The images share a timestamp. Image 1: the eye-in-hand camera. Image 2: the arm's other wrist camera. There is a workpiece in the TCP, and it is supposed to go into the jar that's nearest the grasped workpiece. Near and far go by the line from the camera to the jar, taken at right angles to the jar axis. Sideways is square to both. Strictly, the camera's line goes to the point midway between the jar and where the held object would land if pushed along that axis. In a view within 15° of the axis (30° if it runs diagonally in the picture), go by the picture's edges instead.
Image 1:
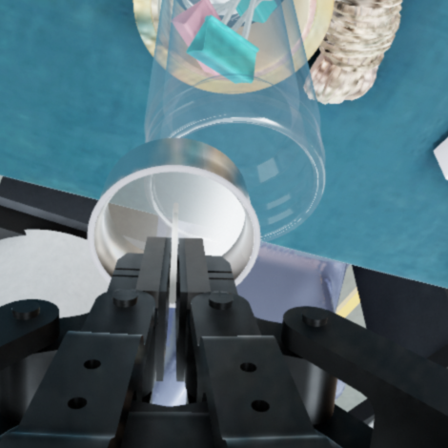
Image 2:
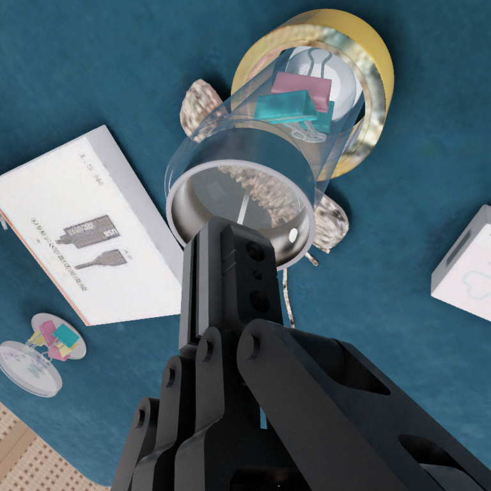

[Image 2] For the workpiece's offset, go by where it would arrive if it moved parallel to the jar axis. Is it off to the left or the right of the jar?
right
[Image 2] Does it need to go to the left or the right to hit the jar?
left
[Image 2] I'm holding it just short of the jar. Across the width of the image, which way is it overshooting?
To the right.
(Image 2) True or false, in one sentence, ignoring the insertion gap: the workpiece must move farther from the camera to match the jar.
True, it must move farther from the camera.
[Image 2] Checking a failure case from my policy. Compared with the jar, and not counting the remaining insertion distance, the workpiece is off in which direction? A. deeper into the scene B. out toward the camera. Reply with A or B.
B
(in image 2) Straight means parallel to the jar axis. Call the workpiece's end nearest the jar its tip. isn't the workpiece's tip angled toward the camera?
yes
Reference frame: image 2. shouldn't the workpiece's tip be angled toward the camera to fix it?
no
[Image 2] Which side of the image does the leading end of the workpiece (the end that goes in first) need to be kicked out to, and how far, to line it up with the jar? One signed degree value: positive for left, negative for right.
-13°
